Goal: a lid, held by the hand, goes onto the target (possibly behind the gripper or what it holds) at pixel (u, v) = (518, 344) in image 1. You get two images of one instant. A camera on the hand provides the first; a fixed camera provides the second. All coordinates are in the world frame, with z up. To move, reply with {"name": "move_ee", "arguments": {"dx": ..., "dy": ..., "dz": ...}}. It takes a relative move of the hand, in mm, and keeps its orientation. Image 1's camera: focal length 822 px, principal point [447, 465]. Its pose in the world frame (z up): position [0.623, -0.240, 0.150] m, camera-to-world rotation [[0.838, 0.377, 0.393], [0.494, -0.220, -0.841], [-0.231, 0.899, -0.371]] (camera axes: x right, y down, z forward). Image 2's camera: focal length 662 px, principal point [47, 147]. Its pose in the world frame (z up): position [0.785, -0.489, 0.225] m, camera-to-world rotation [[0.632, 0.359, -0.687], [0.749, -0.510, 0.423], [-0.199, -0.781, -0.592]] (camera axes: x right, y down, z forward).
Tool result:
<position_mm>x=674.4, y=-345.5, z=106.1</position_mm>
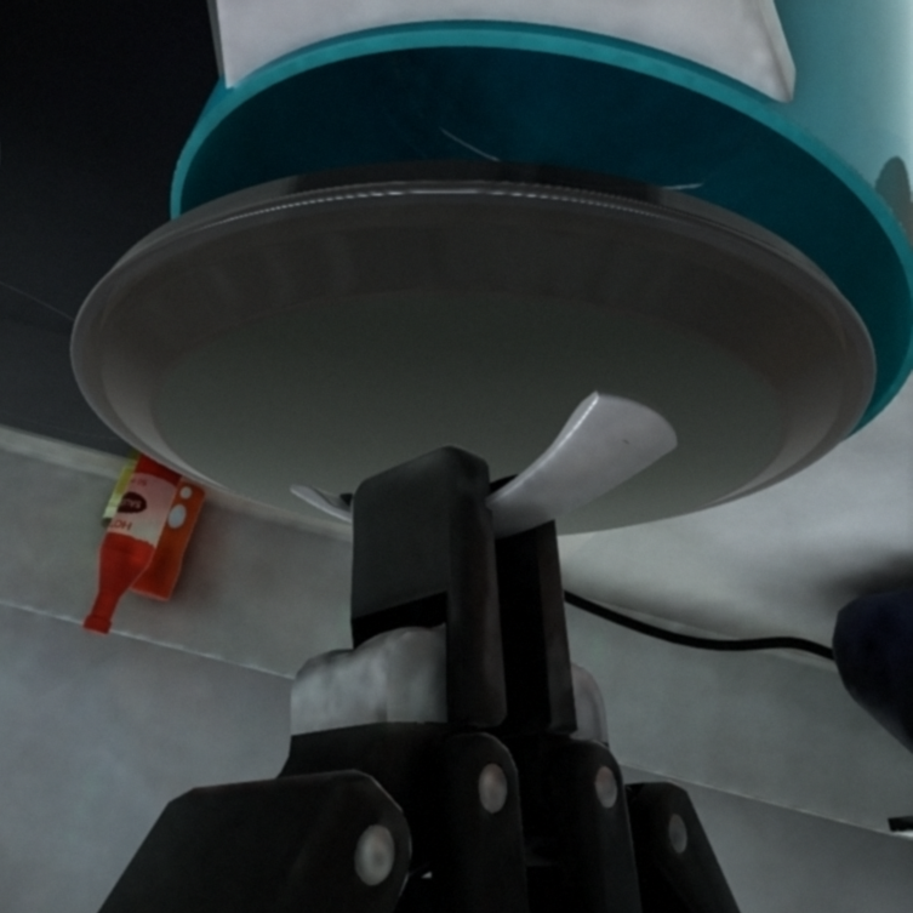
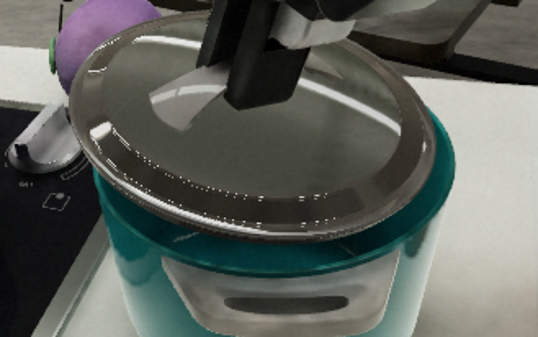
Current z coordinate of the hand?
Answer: 106.1 mm

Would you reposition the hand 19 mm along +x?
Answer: {"name": "move_ee", "arguments": {"dx": 19.0, "dy": 0.0, "dz": 0.0}}

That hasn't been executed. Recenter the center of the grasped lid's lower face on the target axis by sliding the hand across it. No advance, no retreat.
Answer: {"name": "move_ee", "arguments": {"dx": 4.7, "dy": 3.1, "dz": 0.0}}
